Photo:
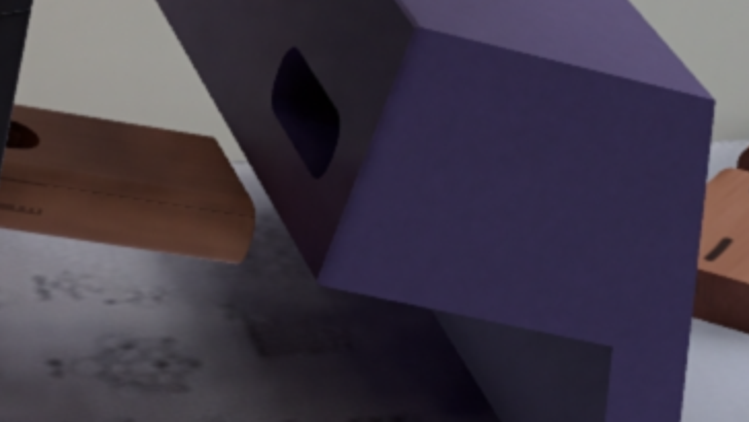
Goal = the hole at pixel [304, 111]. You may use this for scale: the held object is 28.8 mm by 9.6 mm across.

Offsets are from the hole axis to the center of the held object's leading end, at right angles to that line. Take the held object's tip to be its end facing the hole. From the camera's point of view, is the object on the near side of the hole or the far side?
The far side.

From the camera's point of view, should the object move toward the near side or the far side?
Toward the near side.

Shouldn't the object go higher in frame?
Yes

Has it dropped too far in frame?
Yes

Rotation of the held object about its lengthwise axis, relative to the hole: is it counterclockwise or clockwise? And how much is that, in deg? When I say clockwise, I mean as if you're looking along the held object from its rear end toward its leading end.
0°
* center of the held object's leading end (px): [224, 199]
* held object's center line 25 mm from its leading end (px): [58, 173]
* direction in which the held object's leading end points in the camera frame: [0.89, 0.16, 0.44]
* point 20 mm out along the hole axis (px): [171, 80]
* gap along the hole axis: 2 mm
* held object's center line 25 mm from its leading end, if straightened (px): [61, 163]
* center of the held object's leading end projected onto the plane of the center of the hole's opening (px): [234, 201]
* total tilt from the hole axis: 3°
